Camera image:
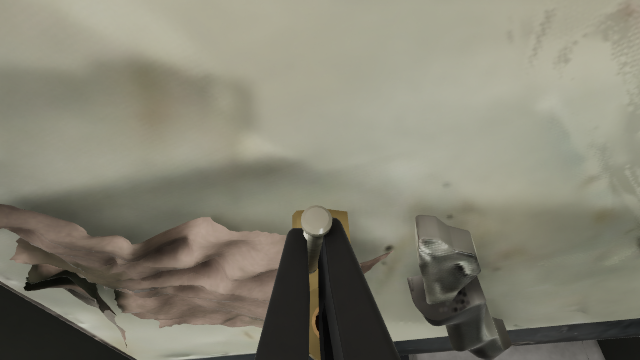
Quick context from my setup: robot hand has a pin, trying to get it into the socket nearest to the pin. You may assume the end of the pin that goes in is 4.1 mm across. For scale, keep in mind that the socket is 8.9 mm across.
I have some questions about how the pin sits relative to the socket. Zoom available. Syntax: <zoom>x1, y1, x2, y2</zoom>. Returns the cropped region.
<zoom>240, 170, 430, 360</zoom>
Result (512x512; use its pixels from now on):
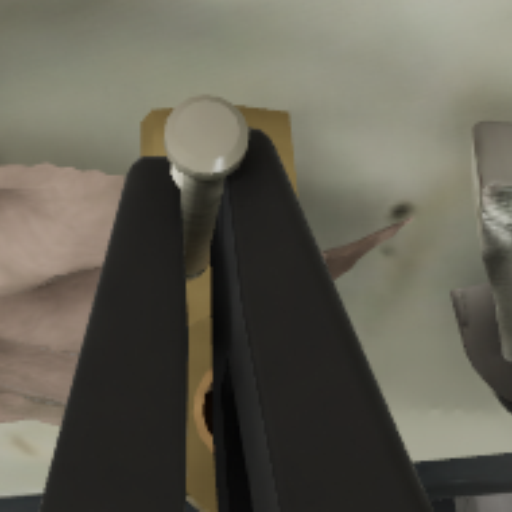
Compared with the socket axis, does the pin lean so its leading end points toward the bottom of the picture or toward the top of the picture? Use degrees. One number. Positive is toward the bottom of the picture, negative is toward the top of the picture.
6
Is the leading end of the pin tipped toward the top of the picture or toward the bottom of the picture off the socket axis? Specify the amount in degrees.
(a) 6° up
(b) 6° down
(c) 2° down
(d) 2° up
b
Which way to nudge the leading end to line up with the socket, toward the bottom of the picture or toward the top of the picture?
Down
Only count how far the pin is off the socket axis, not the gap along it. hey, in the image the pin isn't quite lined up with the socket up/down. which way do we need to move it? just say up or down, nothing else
down
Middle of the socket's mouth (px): (246, 409)
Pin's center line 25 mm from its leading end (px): (203, 155)
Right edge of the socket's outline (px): (289, 409)
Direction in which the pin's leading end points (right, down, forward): [-0.07, 0.47, 0.88]
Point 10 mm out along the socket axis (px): (253, 401)
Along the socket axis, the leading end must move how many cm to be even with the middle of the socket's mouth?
Hard to tell from nearly end-on: about 2.10 to 3.40 cm. A look from the side would help.
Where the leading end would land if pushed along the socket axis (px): (179, 305)
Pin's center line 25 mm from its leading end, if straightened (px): (196, 190)
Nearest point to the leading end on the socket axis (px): (268, 387)
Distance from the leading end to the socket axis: 1.27 cm
